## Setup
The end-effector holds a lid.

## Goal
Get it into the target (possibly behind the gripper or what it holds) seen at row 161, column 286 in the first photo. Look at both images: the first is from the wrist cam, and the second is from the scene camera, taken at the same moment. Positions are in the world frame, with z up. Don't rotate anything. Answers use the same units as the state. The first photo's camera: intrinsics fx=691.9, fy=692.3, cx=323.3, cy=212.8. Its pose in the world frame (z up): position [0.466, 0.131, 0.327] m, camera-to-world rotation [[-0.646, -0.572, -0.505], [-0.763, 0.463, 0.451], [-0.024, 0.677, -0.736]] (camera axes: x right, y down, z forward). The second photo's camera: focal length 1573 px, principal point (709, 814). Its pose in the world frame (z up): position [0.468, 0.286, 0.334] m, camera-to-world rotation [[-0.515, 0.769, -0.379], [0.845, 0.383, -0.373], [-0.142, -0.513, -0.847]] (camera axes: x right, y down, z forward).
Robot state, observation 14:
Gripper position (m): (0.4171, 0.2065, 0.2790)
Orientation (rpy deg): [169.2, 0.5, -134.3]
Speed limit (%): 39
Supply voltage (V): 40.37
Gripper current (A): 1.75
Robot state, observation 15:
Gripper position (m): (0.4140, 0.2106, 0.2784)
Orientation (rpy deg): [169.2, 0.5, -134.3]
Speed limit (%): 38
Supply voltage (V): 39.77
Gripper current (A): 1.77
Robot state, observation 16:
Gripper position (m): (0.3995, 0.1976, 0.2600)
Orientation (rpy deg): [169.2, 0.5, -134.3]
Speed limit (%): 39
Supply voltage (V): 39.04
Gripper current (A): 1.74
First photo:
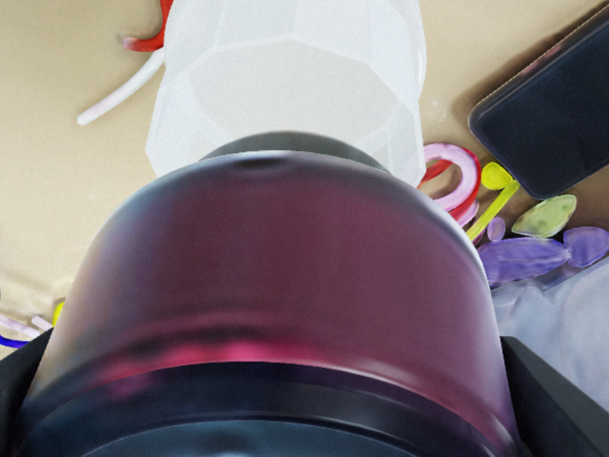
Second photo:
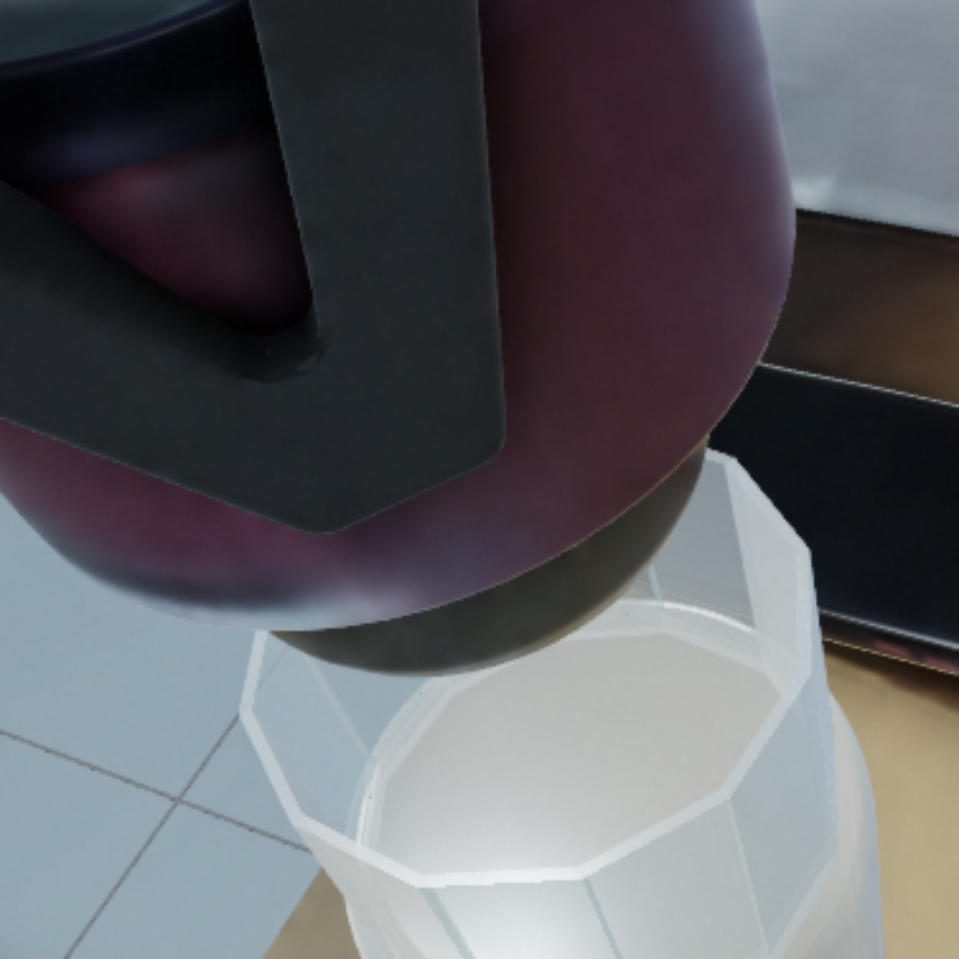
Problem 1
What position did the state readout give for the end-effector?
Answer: (0.3995, 0.1976, 0.2600)
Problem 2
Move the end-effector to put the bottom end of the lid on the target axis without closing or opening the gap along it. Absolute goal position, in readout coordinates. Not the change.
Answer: (0.4017, 0.1995, 0.2600)
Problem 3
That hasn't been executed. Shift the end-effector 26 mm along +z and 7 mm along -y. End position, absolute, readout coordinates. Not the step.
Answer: (0.3995, 0.1906, 0.2860)
